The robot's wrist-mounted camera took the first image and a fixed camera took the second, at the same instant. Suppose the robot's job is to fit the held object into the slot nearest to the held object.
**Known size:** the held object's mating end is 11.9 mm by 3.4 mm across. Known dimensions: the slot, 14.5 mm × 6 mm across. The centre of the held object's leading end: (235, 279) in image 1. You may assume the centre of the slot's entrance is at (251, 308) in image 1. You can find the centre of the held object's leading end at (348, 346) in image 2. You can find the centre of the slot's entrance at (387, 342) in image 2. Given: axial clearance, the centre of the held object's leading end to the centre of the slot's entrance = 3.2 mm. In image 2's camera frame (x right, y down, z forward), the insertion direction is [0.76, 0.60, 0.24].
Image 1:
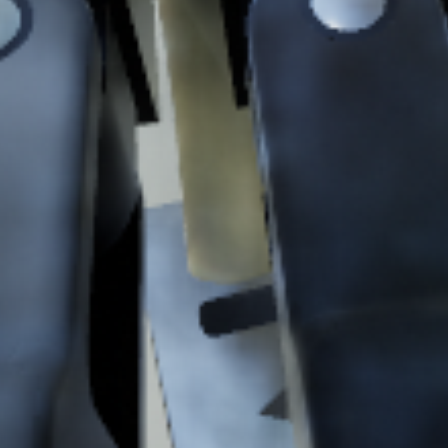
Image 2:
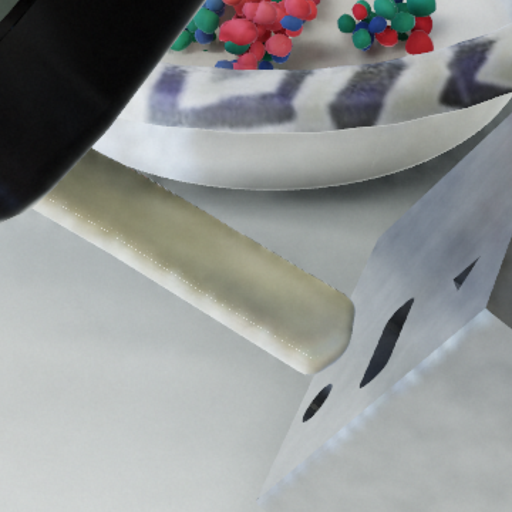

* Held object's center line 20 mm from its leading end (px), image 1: (224, 165)
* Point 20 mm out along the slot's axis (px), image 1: (246, 217)
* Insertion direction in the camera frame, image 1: [-0.02, 0.74, 0.67]
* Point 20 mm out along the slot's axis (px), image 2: (254, 239)
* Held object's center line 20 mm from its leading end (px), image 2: (202, 258)
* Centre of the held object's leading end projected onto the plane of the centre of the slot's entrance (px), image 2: (369, 362)
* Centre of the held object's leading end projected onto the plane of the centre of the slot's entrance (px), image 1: (236, 292)
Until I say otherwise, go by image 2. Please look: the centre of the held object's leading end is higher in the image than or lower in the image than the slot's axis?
Lower
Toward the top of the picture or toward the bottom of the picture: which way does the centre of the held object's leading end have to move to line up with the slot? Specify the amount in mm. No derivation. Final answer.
3.3 mm up
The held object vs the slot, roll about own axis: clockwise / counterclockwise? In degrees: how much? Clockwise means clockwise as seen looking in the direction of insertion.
11° clockwise
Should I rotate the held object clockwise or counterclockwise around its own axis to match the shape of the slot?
Counterclockwise
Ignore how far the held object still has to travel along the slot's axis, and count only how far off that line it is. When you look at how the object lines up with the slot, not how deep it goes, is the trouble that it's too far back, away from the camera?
Yes
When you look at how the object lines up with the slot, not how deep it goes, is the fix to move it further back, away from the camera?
No
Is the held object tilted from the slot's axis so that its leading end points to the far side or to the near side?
Near side
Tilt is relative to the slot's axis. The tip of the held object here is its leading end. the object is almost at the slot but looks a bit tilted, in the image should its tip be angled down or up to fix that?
its tip should be angled down.
